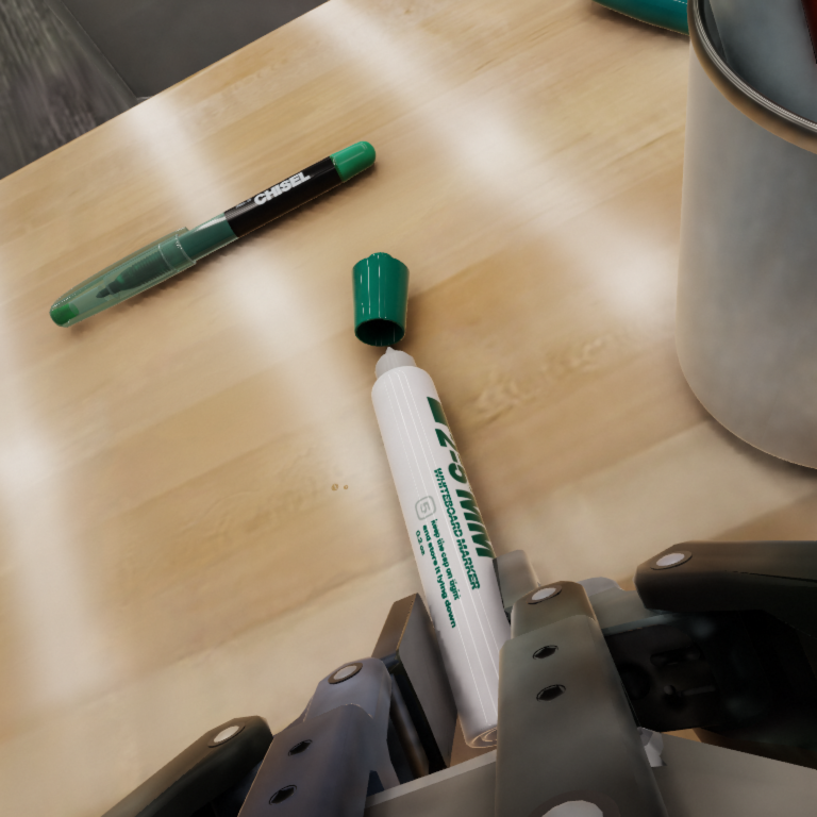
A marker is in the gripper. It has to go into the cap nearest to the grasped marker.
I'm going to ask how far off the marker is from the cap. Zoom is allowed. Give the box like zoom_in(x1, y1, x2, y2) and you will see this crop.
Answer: zoom_in(290, 290, 530, 530)
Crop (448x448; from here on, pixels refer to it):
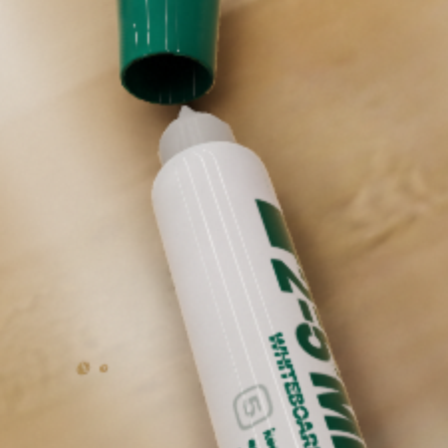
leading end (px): [184, 108]
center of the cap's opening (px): [167, 79]
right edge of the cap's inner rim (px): [210, 80]
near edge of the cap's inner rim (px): [167, 54]
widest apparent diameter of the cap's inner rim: 87 px
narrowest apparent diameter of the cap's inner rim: 49 px
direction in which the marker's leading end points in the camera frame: [-0.24, -0.75, 0.62]
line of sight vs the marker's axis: 46°
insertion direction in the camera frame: [-0.01, -0.88, 0.47]
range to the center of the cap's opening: 19.7 cm
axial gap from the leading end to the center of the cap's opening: 5.1 mm
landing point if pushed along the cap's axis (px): [184, 80]

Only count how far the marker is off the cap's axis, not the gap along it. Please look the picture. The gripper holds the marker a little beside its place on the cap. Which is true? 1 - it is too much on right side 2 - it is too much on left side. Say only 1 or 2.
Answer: 1

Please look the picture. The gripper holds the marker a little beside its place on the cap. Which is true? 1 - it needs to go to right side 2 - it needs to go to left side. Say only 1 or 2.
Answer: 2

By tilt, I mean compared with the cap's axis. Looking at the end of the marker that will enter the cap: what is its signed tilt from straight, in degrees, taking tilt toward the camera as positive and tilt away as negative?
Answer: -12°

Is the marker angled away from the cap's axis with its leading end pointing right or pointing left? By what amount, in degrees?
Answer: 13° left

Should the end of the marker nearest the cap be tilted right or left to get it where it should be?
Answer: right
